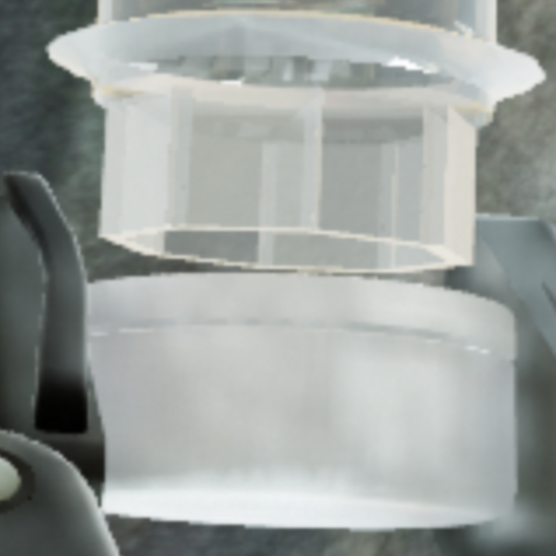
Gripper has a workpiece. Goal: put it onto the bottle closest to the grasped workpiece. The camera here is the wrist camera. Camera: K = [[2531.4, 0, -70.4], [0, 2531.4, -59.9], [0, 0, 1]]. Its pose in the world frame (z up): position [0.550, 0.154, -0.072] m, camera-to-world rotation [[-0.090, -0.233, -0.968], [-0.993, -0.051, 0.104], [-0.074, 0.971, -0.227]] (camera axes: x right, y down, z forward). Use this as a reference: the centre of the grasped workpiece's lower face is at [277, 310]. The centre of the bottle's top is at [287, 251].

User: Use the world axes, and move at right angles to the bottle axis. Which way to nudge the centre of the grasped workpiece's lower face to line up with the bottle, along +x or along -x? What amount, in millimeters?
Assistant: -x, 1.7 mm
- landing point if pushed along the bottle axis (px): [280, 247]
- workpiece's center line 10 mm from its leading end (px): [276, 474]
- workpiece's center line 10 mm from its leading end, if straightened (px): [270, 475]
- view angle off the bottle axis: 83°
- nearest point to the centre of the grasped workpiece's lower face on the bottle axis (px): [284, 313]
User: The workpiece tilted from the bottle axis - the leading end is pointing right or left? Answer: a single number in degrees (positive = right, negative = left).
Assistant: -2
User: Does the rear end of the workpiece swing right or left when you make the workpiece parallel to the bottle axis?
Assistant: left
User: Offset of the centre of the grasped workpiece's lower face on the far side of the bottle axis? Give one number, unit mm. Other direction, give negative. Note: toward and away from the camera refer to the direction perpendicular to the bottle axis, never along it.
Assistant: -1.7
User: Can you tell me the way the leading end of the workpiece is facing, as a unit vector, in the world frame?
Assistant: [-0.06, 0.03, -1.00]
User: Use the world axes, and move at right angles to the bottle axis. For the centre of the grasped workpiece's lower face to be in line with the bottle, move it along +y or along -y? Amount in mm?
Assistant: -y, 0.5 mm
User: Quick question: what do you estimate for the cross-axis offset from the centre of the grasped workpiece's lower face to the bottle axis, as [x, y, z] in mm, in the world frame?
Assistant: [-1.7, -0.5, 0.0]
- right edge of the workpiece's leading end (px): [514, 317]
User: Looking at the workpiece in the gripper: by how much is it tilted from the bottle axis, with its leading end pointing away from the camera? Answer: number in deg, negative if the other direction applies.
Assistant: 3
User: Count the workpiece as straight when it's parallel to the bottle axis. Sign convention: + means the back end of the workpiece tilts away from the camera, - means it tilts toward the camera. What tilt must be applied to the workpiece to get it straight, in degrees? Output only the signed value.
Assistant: +3
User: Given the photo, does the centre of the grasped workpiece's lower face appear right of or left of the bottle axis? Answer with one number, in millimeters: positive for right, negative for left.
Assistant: -0.4
